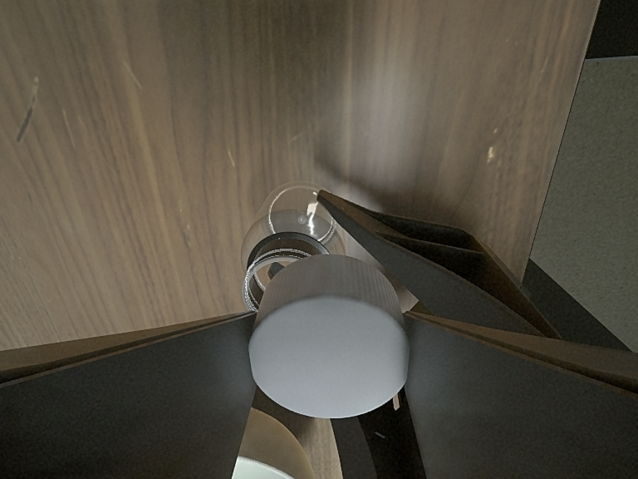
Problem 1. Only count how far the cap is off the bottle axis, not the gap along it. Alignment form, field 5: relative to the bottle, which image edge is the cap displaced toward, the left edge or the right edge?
Right edge
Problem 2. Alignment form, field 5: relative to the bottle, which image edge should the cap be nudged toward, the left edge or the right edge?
Left edge
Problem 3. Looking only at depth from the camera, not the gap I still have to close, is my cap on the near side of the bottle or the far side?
It's on the near side.
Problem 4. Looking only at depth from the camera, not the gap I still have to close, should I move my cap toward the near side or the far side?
Toward the far side.
